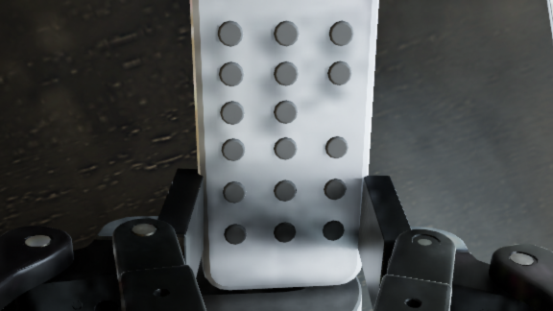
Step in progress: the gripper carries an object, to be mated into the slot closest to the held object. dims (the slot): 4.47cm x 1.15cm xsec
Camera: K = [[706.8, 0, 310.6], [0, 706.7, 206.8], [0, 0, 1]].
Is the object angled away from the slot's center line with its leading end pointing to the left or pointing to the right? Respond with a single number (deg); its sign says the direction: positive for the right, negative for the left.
0.2
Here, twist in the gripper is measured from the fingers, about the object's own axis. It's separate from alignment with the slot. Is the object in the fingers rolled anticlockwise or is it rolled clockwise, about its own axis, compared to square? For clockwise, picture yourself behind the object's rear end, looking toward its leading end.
Anticlockwise
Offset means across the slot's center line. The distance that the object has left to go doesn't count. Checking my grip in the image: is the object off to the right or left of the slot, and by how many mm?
Right, 16 mm
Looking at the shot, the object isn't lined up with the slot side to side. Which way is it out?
Right
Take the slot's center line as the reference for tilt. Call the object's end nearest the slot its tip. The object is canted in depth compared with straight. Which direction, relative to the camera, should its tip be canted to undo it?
Toward the camera
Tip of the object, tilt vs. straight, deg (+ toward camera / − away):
-4.1°
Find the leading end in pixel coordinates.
[282, 281]
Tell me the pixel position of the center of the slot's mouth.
[226, 284]
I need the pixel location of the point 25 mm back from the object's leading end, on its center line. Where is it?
[283, 200]
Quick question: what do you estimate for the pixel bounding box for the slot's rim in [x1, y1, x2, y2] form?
[143, 273, 305, 296]
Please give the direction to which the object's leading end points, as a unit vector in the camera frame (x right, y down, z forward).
[-0.02, 0.91, 0.42]
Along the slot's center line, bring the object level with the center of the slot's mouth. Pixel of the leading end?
[282, 284]
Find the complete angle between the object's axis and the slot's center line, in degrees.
4.1
